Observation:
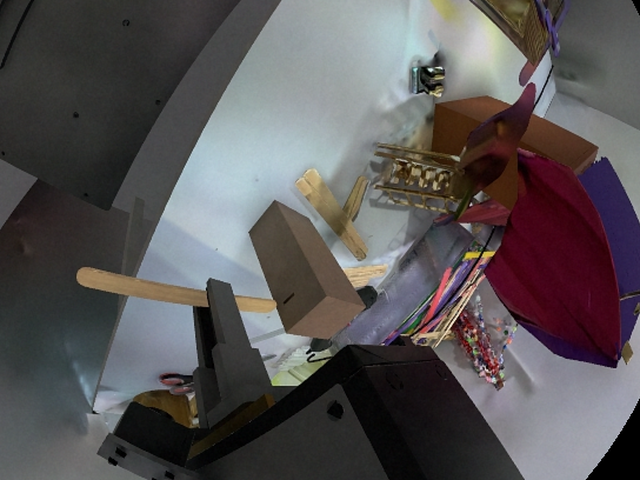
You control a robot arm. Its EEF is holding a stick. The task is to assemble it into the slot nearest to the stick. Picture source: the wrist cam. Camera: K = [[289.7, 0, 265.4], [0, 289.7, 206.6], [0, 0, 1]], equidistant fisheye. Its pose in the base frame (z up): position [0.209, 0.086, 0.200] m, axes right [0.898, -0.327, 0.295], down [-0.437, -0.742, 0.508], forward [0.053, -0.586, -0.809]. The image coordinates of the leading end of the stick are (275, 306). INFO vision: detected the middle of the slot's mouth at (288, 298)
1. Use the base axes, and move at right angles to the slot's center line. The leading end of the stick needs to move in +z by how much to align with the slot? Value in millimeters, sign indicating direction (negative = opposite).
1.4
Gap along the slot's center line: 2.7 mm

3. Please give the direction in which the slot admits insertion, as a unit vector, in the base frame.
[0.54, -0.84, 0.00]

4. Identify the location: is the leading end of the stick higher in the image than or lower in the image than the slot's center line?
Lower

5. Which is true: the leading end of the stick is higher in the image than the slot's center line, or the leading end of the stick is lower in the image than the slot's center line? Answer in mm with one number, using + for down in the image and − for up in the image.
7.5

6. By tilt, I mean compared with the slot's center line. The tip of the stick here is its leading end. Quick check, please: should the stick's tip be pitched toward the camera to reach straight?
Yes

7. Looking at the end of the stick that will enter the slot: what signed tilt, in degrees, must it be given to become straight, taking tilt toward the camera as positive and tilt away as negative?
3°
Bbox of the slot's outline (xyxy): [282, 292, 294, 305]

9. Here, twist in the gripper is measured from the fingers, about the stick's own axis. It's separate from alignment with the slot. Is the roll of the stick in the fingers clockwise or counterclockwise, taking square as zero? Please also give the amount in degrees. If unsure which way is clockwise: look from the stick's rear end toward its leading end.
Counterclockwise, 7°

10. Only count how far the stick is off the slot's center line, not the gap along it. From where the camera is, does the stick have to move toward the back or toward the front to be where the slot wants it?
front

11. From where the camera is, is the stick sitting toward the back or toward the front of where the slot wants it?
back
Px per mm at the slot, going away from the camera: 1.0

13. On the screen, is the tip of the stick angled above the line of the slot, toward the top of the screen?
Yes

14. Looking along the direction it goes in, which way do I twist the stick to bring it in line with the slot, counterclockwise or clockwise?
Twist it 11° clockwise.

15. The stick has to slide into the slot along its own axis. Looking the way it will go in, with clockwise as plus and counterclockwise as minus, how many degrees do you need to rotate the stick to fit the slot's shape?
+11°
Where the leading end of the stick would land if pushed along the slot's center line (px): (278, 307)
